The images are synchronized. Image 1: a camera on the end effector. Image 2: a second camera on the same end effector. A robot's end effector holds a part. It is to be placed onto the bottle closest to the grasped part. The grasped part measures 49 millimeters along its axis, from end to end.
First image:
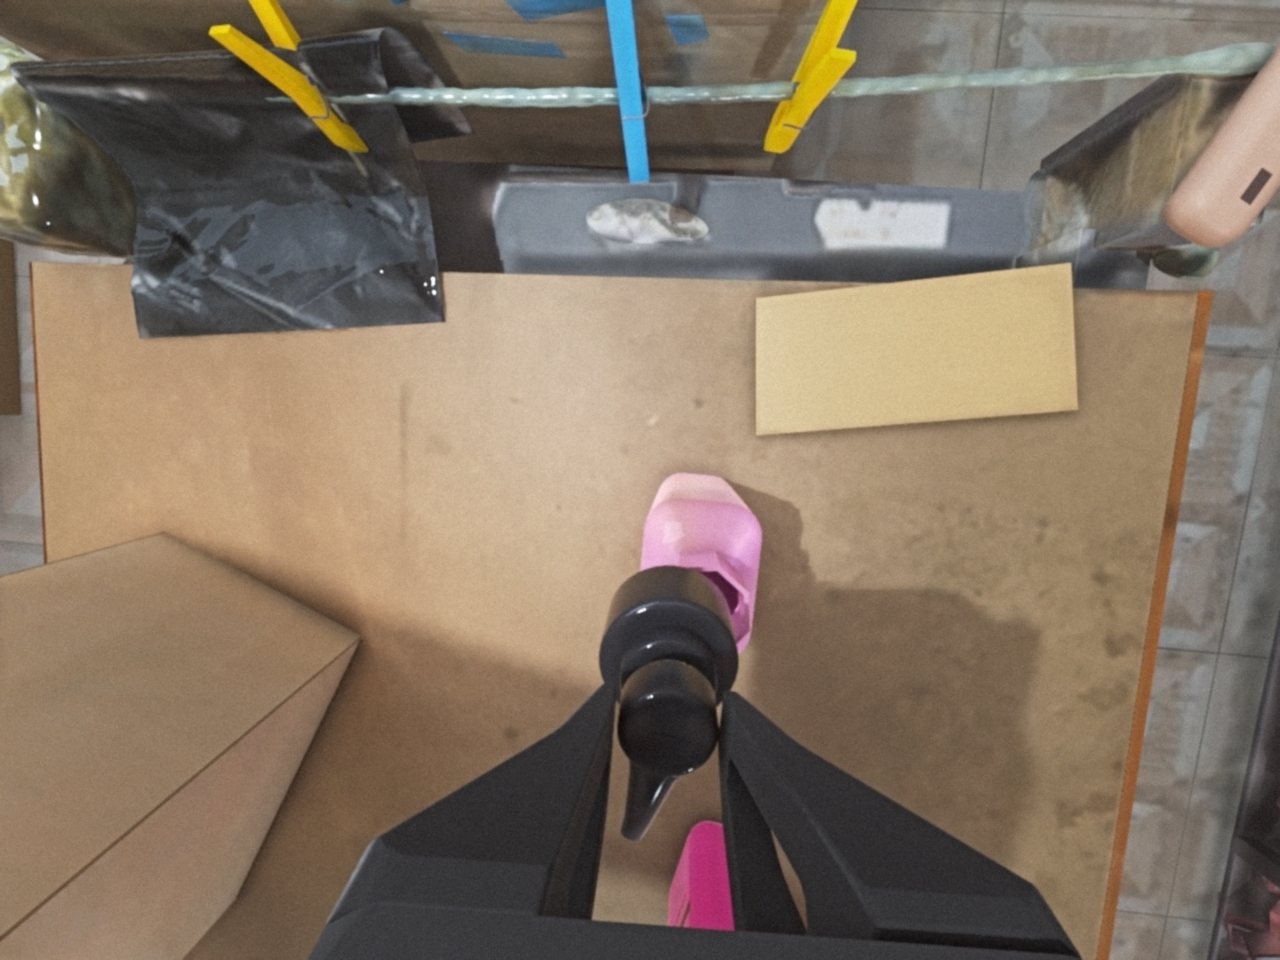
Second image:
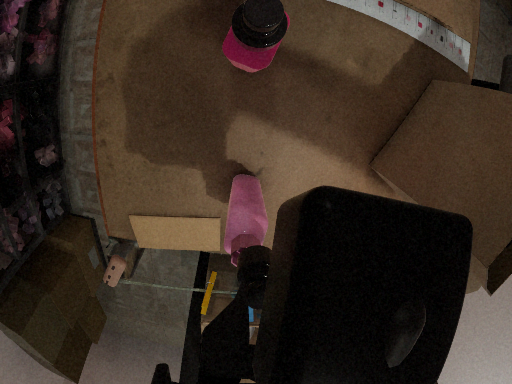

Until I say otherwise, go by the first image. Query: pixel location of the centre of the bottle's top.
[701, 613]
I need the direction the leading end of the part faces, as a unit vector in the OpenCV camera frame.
[0.05, -0.24, 0.97]
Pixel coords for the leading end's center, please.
[668, 623]
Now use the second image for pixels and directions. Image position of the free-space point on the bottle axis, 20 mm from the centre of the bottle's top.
[246, 275]
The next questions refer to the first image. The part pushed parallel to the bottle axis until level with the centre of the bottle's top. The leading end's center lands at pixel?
[668, 618]
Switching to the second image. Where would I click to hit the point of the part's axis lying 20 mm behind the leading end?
[258, 275]
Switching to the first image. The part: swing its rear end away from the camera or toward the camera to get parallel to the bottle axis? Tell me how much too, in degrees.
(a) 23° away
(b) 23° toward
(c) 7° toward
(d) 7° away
c
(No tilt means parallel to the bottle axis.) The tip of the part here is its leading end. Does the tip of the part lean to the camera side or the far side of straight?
It leans to the camera side, by 7°.
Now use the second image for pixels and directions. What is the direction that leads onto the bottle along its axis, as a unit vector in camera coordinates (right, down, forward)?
[-0.05, -0.46, 0.88]
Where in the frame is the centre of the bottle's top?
[246, 258]
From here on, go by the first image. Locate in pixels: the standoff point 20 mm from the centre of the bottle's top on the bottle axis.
[704, 639]
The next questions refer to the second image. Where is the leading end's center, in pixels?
[256, 261]
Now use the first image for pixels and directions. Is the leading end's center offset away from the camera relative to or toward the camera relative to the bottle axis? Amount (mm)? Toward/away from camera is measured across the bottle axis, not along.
1.3 mm away
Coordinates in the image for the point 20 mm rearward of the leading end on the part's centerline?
[668, 660]
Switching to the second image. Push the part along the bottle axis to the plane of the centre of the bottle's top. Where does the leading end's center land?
[256, 258]
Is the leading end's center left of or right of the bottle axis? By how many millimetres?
9.5 mm right
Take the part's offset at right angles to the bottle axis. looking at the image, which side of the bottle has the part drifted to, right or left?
right
